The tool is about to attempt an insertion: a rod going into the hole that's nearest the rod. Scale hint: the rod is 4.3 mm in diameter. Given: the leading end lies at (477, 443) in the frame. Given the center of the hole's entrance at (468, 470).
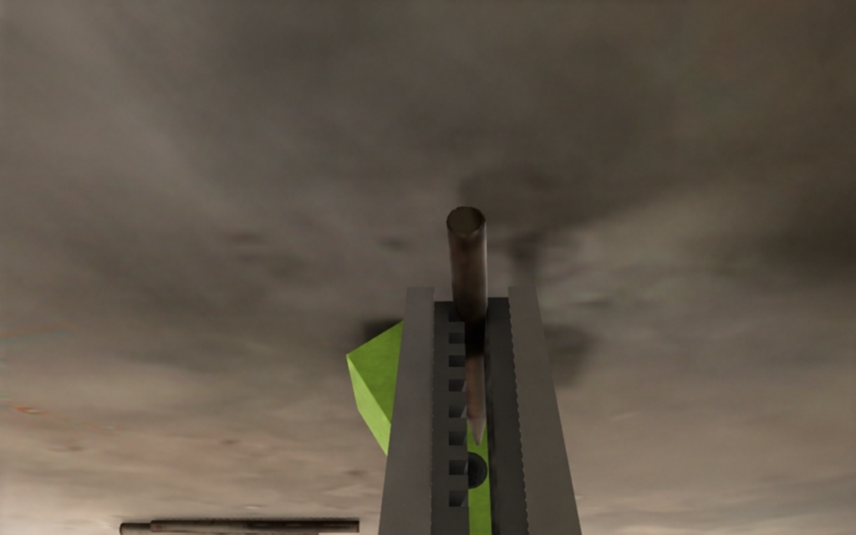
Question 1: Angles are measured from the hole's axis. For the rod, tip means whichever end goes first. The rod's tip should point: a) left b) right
a
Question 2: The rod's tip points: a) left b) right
b
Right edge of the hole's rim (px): (485, 473)
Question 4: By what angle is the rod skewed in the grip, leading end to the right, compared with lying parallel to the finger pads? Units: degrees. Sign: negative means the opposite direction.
2.6
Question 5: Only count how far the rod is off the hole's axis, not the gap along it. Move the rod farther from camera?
No
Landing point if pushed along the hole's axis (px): (476, 450)
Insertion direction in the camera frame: [0.00, 0.46, 0.89]
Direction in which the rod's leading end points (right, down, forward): [0.07, 0.54, 0.84]
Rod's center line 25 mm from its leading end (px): (474, 379)
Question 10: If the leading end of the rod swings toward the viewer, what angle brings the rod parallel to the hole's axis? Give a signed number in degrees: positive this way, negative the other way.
-5.0
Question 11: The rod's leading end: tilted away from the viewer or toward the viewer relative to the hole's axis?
Toward
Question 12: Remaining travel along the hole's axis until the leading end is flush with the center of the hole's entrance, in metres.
Can't tell exactly when looking along the axis: about 0.0000 to 0.0160 m. A look from the side would settle it.
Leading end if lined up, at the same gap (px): (469, 464)
